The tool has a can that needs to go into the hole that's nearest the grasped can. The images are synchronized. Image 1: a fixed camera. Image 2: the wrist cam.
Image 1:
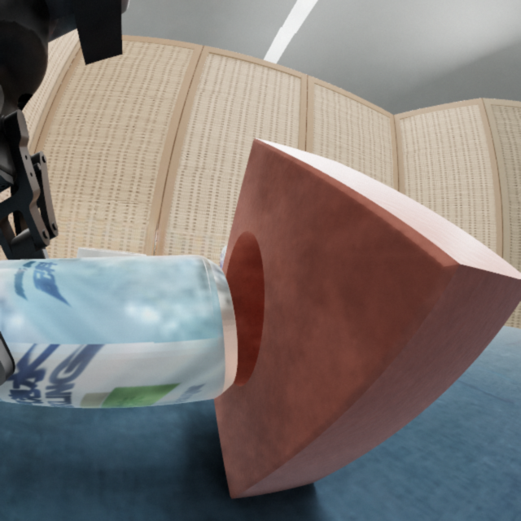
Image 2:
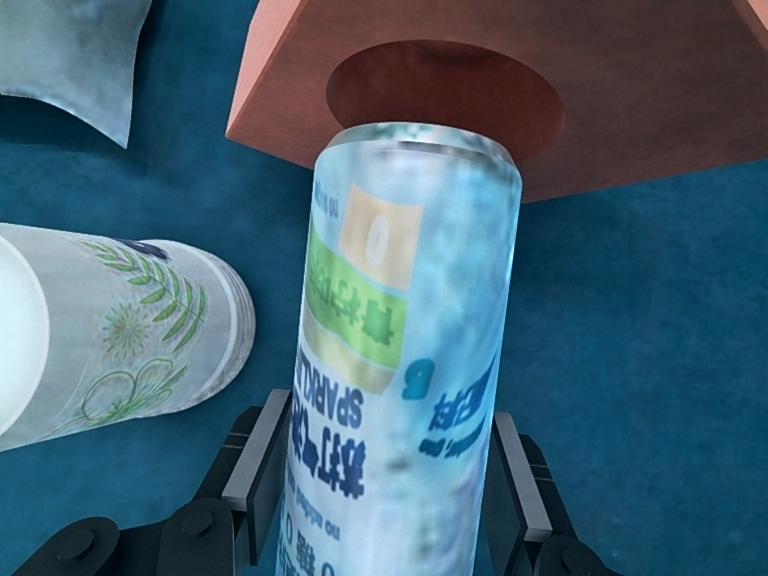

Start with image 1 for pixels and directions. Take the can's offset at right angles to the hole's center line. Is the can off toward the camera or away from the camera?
away from the camera
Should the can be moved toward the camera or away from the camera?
toward the camera
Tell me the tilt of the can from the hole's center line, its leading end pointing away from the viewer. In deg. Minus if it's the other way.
3
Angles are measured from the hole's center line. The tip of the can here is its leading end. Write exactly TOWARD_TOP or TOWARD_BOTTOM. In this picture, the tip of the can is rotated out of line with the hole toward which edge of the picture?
TOWARD_TOP
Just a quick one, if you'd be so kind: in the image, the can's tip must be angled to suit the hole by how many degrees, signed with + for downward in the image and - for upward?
+8°
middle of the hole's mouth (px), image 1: (237, 308)
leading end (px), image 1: (219, 325)
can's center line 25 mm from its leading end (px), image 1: (154, 330)
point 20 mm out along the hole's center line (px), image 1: (183, 304)
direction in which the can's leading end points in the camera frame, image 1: [0.92, -0.02, 0.39]
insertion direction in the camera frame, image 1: [0.94, 0.11, 0.32]
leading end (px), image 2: (419, 154)
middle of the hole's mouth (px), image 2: (439, 122)
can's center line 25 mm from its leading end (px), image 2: (409, 246)
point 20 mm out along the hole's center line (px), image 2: (425, 198)
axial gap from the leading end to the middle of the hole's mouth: 5.7 mm
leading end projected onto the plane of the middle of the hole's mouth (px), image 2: (423, 134)
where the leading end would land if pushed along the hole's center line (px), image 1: (233, 326)
